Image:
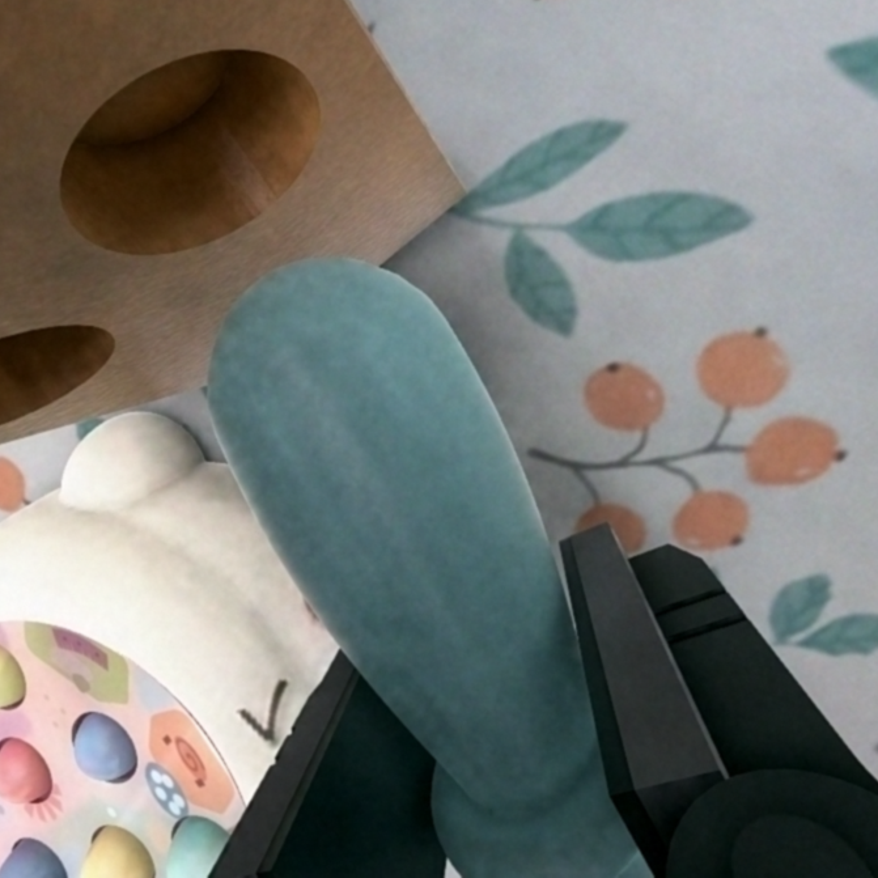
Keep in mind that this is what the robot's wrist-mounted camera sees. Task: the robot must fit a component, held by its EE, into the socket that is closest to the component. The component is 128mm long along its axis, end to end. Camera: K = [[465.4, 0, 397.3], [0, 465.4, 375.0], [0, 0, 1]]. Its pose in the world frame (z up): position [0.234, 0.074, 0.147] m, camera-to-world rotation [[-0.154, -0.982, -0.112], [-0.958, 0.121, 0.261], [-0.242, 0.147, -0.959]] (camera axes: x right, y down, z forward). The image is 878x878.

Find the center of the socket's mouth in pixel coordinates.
(209, 171)
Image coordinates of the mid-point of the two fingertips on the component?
(507, 661)
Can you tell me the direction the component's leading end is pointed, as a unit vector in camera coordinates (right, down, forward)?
[-0.47, -0.88, 0.04]
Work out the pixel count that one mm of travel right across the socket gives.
8.2
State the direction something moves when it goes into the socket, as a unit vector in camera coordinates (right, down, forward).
[-0.57, -0.82, 0.02]
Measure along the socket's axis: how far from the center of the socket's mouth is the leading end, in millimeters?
14.8 mm
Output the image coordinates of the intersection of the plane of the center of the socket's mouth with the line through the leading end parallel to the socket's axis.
(215, 179)
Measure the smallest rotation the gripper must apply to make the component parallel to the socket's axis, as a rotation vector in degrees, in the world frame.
[2, -3, 6]
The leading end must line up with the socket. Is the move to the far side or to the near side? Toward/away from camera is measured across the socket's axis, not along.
Near side
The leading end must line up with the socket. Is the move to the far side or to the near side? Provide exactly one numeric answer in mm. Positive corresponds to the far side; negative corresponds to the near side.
-2.1
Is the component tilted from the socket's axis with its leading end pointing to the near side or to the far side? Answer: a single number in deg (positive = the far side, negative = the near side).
+0.9
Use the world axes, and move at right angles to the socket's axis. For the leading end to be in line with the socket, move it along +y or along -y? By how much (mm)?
-y, 0.6 mm
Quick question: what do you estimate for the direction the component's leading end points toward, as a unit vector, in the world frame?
[0.93, 0.36, -0.06]
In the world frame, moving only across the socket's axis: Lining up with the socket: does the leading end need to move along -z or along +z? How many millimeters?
+z, 2.0 mm
